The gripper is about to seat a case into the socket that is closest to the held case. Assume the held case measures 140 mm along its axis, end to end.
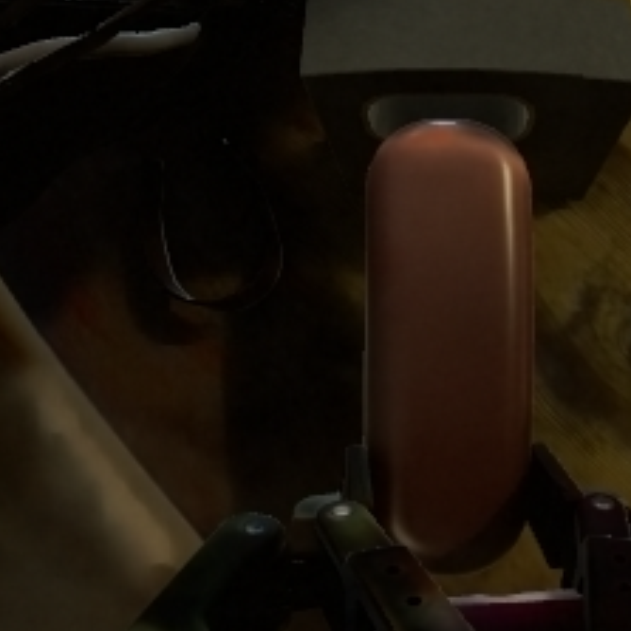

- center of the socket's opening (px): (448, 119)
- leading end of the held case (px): (446, 126)
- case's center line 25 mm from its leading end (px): (448, 199)
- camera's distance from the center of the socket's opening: 20.6 cm
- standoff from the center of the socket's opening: 11.0 mm
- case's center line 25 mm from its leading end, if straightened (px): (448, 196)
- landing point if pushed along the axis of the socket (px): (446, 98)
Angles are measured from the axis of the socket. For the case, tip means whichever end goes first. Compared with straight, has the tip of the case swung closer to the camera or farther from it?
closer
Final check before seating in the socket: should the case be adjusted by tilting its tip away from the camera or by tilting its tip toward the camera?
It should be adjusted by tilting its tip 6° away from the camera.
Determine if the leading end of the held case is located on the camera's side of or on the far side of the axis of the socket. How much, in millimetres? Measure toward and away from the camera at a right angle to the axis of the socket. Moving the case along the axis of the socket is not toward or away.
14.0 mm to the camera's side
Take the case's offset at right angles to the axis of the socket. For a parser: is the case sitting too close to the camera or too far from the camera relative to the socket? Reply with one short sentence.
It is too close to the camera.
